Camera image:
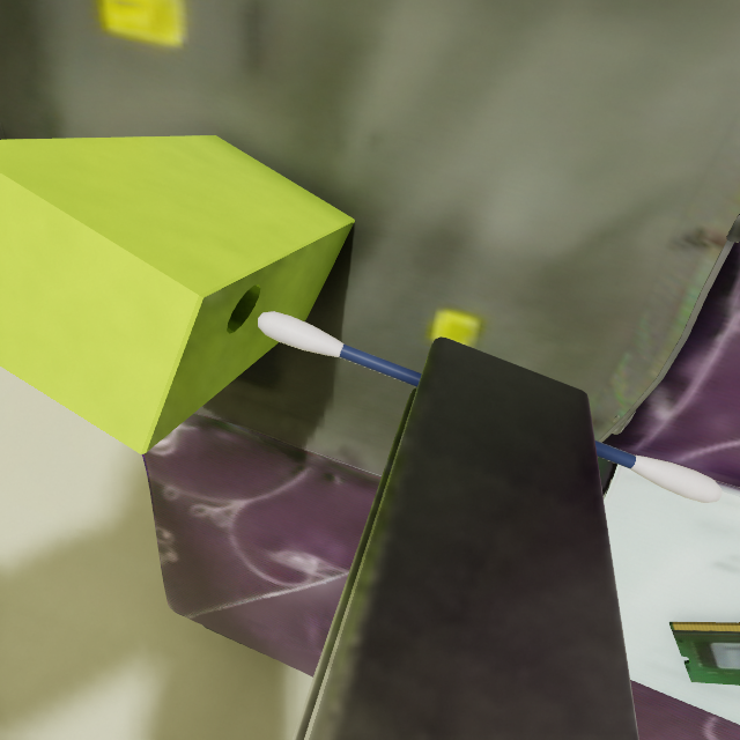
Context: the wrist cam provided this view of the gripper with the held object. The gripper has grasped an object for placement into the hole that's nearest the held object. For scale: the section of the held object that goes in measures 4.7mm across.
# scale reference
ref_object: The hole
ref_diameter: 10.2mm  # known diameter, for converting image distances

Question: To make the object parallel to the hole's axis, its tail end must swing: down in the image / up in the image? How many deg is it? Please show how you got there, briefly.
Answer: Leading end at (257, 318)
50 mm back along its center line: (541, 427)
If it were straight, that would be at (515, 477)
The difference has a component of 56.2 px up in the image
At about 6.11 px/mm, that's 56.2 / 6.11 = 9.2 mm
Its tail end leans asin(9.2 / 50) = 11° that way, so its leading end points down in the image
So: 11° down
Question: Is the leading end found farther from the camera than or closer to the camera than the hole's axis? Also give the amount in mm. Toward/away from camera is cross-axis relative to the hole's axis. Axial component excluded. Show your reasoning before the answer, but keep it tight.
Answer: Leading end at (257, 318), hole at (244, 309)
Gap along the axis ≈ 4.3 mm
Pushed straight in, it lands at (235, 305)
Its miss has a component of 9.3 px closer to the camera
Scale that way ≈ 1.7 px/mm
Offset = 9.3 / 1.7 = 5.5 mm
So: 5.5 mm closer
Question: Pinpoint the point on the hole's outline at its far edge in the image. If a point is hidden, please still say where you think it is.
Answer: (250, 313)
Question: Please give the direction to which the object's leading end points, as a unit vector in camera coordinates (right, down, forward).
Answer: [-0.93, -0.36, 0.03]
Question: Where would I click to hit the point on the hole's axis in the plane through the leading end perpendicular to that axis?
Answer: (264, 321)
